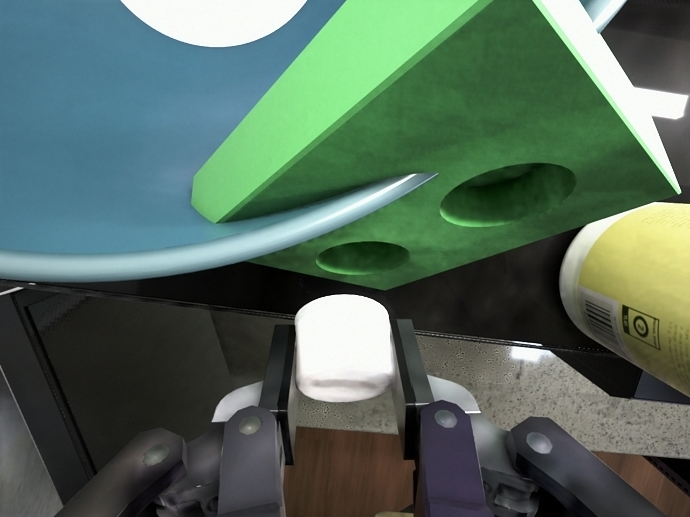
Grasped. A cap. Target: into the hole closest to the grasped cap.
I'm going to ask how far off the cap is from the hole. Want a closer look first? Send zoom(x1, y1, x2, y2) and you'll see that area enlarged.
zoom(170, 200, 440, 470)
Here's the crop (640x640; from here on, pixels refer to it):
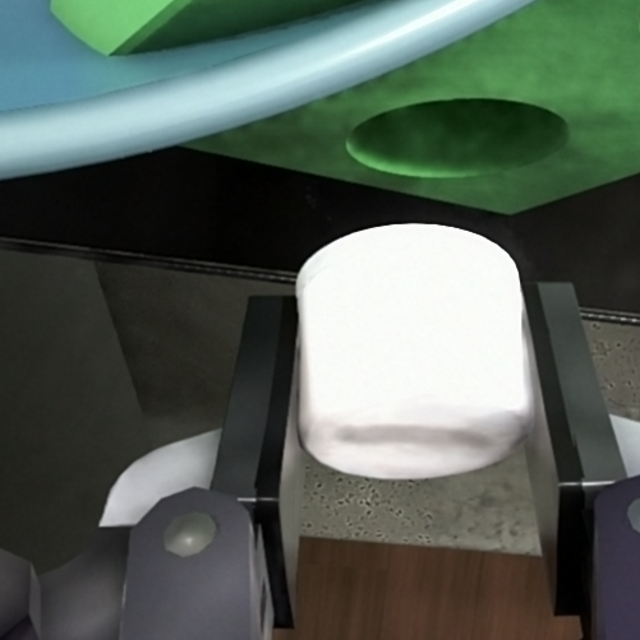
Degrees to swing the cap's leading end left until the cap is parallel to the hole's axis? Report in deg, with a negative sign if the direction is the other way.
-1
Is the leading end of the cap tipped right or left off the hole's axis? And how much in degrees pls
1° left
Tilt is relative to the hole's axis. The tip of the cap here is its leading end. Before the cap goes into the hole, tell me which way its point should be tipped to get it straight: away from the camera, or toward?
Toward
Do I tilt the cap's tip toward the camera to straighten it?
Yes.
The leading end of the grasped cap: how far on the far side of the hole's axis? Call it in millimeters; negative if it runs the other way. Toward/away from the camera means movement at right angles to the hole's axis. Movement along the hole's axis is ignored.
2.7
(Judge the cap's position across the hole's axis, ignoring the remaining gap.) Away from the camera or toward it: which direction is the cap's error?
Away from the camera.
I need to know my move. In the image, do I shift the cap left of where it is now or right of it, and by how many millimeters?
Right of it, 8.4 mm
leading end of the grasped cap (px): (407, 284)
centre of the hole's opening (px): (458, 142)
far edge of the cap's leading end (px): (413, 335)
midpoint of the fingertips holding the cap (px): (412, 336)
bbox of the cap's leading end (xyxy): [296, 224, 517, 334]
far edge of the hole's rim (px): (457, 177)
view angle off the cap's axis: 61°
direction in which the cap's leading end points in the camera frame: [-0.05, -0.78, 0.62]
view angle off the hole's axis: 70°
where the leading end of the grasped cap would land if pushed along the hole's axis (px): (401, 151)
